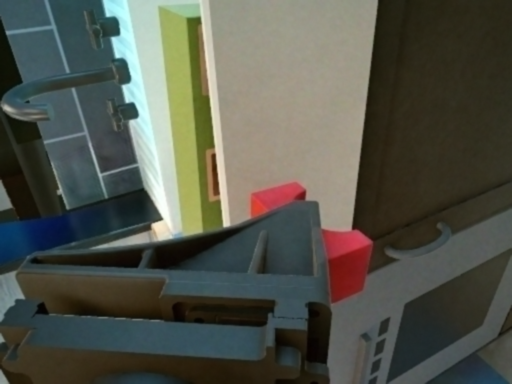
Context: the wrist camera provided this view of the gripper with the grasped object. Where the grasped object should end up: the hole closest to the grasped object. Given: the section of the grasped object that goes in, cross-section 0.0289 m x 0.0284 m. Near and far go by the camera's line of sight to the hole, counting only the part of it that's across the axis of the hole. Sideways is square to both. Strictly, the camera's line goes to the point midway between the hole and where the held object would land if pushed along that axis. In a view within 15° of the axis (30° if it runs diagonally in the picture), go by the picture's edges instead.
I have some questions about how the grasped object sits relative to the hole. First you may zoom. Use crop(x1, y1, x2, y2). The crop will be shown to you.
crop(140, 90, 350, 300)
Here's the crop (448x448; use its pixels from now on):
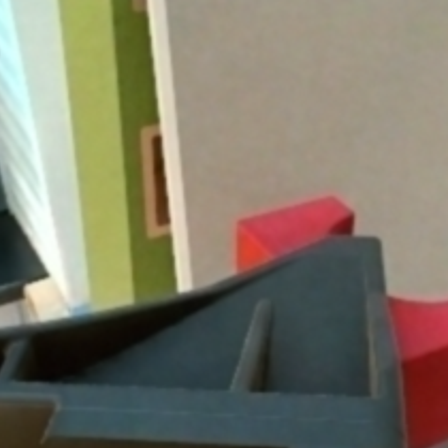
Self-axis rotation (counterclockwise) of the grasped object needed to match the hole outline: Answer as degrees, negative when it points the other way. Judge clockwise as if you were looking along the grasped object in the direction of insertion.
1
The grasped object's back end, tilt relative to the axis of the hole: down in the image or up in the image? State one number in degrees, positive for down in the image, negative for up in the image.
0
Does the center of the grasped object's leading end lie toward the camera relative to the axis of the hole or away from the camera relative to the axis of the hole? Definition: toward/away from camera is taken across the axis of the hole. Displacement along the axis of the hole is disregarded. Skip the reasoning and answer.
toward
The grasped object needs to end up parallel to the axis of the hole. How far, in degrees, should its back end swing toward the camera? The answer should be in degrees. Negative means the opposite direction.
0
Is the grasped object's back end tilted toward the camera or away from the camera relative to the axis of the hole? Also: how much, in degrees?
0 degrees
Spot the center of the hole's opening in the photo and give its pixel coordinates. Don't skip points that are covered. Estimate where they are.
(200,172)
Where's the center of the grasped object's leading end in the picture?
(282,254)
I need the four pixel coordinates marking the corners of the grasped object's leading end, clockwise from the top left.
(234,219), (333,193), (326,285), (233,315)
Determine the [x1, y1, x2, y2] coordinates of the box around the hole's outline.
[151, 116, 245, 227]
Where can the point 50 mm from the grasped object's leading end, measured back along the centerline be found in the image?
(402,371)
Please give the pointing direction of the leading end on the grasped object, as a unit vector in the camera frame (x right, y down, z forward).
[-0.47, -0.46, 0.75]
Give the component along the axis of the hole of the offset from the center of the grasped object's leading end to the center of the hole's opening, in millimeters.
54 mm
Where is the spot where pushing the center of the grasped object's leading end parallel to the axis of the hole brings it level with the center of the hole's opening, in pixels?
(193,165)
